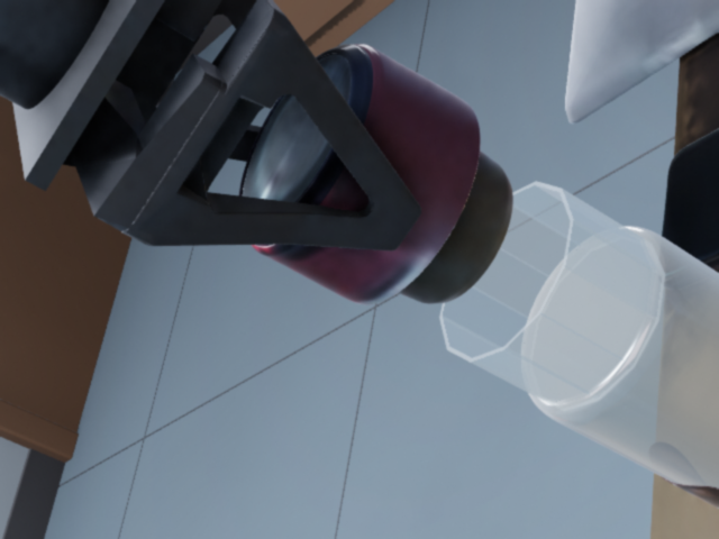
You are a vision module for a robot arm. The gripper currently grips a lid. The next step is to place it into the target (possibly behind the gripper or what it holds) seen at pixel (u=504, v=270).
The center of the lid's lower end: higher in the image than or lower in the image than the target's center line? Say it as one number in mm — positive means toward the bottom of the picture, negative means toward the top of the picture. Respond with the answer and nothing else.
-3.1
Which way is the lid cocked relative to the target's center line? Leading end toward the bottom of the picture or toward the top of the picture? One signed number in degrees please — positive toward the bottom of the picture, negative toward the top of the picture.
-1
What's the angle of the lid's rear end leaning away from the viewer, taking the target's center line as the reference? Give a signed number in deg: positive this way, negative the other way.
0
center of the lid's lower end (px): (466, 237)
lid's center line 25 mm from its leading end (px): (402, 201)
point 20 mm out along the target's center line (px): (454, 242)
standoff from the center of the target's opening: 17.3 mm
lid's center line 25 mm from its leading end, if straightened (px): (402, 200)
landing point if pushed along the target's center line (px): (508, 261)
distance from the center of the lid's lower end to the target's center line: 3.1 mm
